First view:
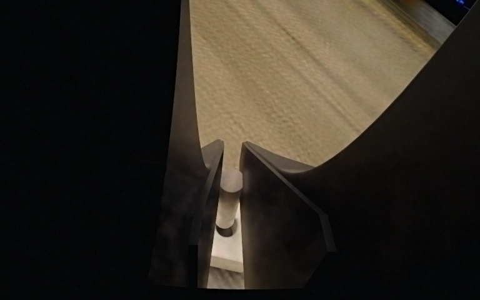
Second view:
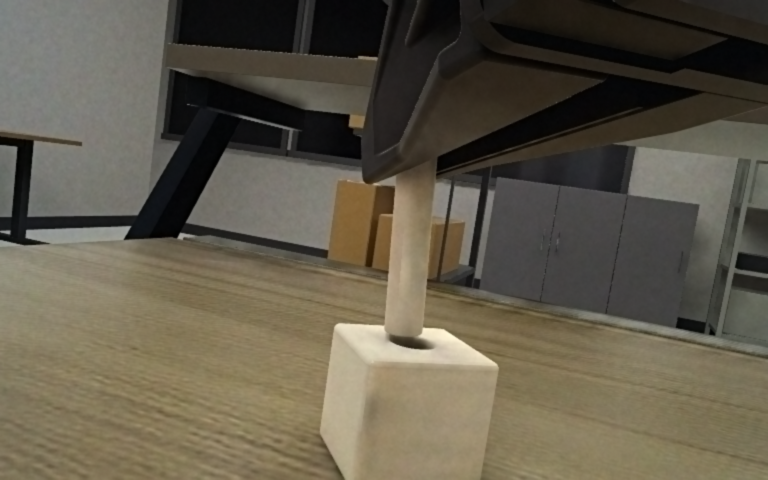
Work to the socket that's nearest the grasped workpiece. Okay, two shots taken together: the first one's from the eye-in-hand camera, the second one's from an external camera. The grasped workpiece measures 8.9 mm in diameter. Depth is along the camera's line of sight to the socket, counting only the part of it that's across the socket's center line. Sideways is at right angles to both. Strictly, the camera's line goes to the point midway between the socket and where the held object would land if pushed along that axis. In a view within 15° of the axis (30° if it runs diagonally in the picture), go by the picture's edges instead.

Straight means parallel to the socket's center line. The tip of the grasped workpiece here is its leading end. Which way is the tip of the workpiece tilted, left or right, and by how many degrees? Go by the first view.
Right, 4 degrees
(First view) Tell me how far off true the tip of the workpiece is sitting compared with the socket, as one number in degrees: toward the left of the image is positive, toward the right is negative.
-4°
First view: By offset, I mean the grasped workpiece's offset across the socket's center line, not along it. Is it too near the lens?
No
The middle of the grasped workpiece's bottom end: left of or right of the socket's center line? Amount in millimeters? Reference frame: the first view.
Left, 2 mm
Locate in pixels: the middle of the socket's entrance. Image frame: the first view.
[226, 225]
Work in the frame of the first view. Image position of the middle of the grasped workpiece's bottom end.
[224, 219]
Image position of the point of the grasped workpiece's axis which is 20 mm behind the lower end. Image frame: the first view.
[226, 205]
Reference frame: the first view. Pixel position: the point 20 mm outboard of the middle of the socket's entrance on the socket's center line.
[233, 213]
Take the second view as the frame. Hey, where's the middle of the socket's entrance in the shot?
[412, 341]
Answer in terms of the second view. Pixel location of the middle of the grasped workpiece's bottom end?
[403, 331]
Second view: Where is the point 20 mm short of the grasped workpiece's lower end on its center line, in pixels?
[410, 246]
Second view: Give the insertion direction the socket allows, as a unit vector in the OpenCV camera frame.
[-0.14, 0.98, 0.10]
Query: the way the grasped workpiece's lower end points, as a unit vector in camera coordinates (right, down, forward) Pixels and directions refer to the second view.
[-0.08, 0.99, 0.13]
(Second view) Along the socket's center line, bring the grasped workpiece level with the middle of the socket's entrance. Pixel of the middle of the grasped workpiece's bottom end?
[402, 338]
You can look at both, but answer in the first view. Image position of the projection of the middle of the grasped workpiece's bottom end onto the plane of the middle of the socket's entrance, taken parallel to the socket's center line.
[224, 220]
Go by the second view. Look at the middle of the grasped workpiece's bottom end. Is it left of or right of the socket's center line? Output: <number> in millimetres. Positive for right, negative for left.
-3
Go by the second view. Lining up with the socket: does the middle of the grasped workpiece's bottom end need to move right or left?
Right
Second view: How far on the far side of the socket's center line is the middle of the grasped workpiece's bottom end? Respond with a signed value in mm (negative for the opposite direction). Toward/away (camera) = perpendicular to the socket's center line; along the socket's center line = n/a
1
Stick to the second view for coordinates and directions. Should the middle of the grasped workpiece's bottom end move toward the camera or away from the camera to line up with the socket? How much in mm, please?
Toward, 1 mm
